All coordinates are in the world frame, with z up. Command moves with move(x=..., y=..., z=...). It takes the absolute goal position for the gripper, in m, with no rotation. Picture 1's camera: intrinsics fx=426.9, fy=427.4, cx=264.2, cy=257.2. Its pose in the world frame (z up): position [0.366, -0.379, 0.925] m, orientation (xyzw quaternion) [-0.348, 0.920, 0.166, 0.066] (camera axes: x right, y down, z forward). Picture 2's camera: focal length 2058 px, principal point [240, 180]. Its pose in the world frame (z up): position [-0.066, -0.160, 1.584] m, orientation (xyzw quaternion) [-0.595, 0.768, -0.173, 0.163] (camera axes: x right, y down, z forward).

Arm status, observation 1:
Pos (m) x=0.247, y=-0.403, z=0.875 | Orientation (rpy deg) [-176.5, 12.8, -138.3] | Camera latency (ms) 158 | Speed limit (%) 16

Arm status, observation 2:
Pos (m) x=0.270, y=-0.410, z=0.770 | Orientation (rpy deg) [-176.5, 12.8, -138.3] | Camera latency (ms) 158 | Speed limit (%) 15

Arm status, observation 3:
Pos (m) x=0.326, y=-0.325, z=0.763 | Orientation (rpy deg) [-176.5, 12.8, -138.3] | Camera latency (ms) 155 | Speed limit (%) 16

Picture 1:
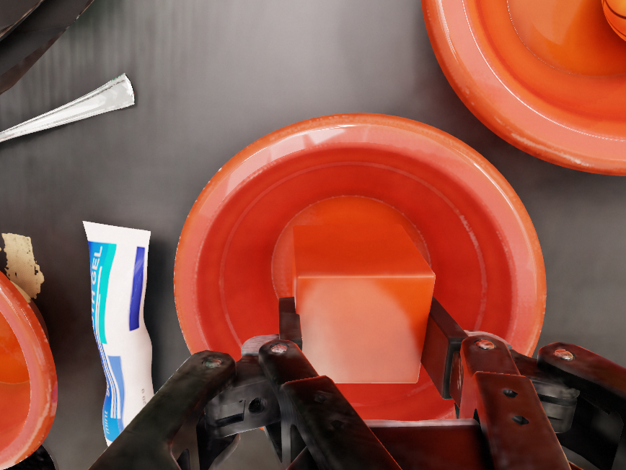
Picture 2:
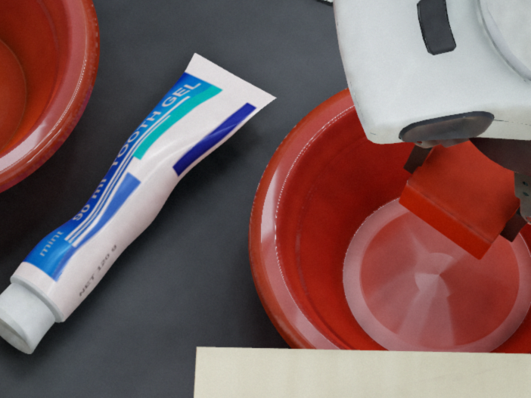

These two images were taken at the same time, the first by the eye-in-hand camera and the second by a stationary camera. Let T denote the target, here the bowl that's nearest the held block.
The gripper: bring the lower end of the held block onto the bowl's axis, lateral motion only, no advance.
move(x=0.314, y=-0.310, z=0.763)
